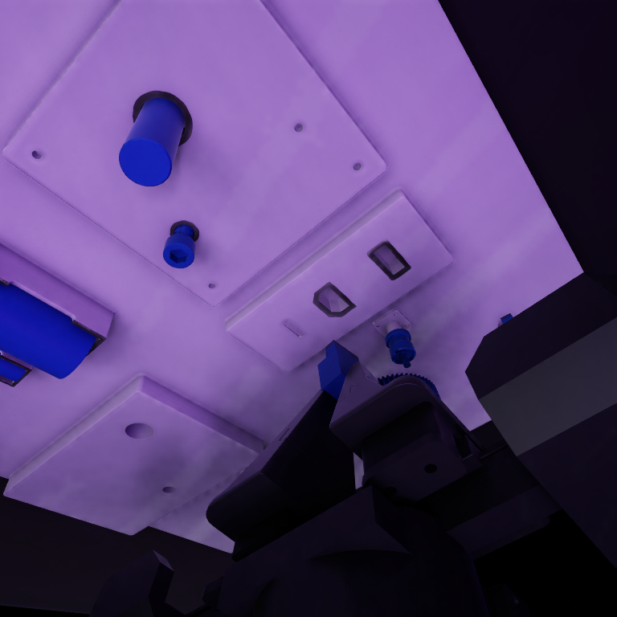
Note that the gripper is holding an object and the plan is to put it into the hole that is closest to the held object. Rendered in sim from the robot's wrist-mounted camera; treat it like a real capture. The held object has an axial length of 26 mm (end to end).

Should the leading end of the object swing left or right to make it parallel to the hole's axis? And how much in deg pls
0°
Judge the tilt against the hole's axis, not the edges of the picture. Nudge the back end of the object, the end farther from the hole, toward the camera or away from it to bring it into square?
Away from it
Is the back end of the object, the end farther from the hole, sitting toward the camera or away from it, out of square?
Toward the camera
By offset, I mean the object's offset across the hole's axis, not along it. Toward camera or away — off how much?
1.6 mm away from the camera.
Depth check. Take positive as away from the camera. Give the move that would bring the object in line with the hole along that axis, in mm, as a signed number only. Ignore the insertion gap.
-1.6
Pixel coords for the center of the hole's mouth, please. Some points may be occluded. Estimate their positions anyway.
[332, 302]
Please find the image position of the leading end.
[340, 353]
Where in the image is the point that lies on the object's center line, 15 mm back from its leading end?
[344, 375]
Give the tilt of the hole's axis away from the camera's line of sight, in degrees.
40°
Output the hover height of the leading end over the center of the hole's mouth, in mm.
36.0 mm
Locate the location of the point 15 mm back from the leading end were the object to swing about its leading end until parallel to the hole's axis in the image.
[345, 377]
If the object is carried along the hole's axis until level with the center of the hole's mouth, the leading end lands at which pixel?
[329, 305]
